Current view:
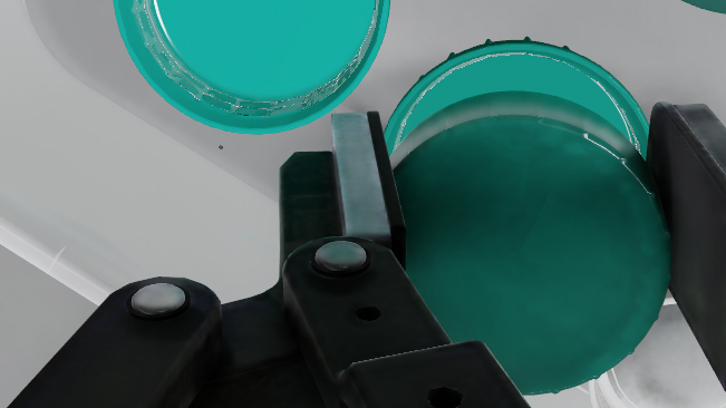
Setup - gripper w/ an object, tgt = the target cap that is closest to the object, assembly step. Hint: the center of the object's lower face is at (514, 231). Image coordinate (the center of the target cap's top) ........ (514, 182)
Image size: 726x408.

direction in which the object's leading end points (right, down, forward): [0.16, -0.27, 0.95]
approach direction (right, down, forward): [0.16, -0.19, 0.97]

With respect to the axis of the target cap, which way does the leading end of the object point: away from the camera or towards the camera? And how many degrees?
towards, 5 degrees
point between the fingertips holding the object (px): (508, 175)
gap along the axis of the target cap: 3 mm

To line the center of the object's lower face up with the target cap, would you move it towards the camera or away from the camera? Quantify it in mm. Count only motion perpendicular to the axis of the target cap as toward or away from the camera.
towards, 6 mm

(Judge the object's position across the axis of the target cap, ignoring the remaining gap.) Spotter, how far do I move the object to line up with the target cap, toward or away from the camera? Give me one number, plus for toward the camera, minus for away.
+6 mm
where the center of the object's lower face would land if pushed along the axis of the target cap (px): (514, 224)
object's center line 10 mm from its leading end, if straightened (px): (514, 254)
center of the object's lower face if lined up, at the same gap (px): (513, 188)

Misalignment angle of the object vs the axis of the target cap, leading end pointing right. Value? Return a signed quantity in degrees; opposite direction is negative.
0
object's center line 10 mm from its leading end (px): (514, 260)
